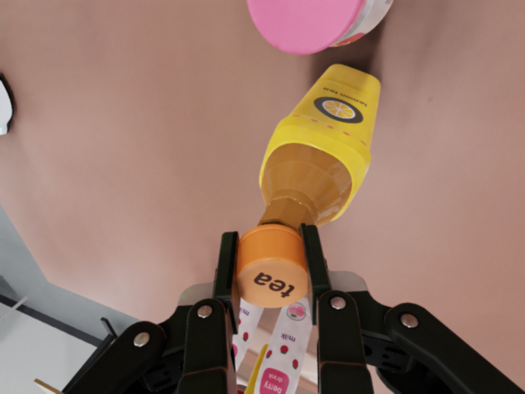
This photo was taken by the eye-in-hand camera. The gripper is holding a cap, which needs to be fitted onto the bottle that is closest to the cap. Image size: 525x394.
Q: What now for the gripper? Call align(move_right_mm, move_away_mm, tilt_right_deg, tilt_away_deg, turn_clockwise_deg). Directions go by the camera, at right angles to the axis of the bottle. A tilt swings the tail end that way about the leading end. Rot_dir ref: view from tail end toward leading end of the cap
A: align(1.5, -1.0, -20, 8, 0)

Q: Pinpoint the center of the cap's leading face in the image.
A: [270, 248]

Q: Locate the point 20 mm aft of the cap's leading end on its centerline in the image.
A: [272, 284]

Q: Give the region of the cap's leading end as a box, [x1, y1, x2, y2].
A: [236, 222, 304, 271]

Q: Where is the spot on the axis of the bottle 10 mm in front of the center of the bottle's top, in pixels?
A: [271, 254]

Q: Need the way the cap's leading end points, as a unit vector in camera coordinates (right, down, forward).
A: [-0.01, -0.57, 0.82]

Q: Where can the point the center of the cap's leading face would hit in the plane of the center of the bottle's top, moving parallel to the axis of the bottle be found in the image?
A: [275, 239]

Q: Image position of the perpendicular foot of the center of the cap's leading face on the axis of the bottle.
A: [274, 248]
